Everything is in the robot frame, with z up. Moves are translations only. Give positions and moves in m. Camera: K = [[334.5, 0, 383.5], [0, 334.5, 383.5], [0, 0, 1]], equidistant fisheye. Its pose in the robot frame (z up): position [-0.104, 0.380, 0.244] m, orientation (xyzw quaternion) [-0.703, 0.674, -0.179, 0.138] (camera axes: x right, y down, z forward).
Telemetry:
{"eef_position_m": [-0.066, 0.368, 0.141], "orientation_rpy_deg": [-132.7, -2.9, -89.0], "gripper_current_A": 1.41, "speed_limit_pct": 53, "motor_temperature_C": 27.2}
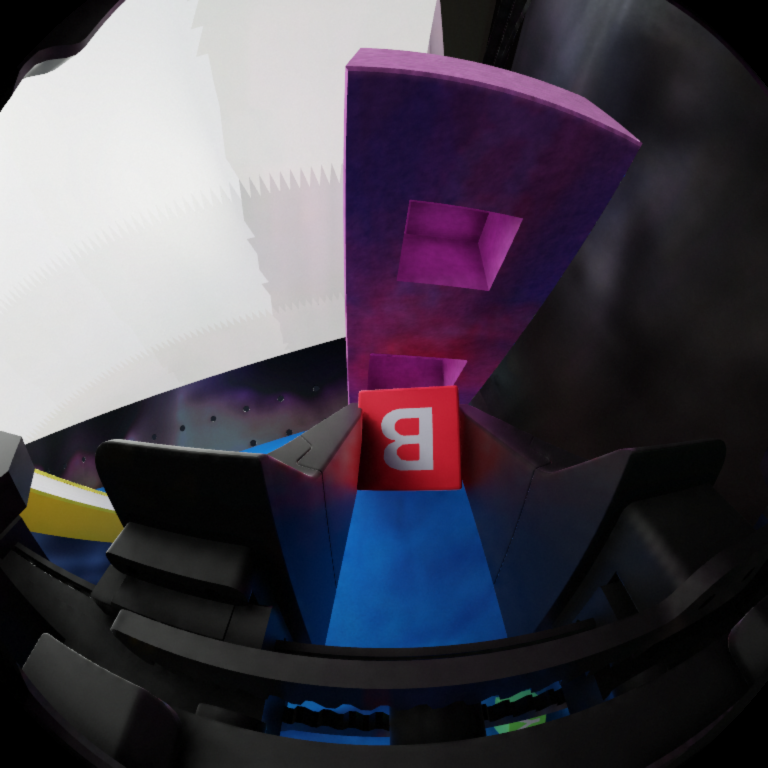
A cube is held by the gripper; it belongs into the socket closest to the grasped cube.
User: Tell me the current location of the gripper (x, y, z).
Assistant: [-0.066, 0.368, 0.141]
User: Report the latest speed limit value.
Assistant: 53%
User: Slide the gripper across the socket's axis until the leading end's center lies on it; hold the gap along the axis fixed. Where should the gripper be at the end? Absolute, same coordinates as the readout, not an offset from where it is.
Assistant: [-0.066, 0.368, 0.139]
